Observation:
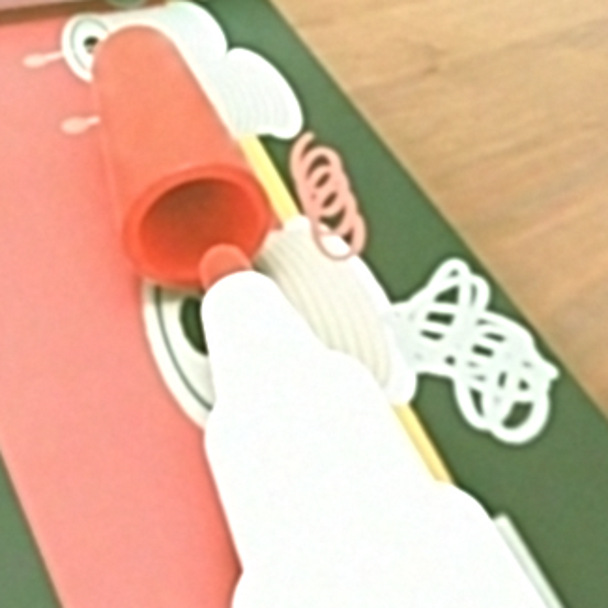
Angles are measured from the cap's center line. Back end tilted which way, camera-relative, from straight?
Toward the camera.
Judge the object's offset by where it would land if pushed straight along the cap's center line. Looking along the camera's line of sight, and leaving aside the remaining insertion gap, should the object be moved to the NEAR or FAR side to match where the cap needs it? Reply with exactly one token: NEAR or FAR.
FAR
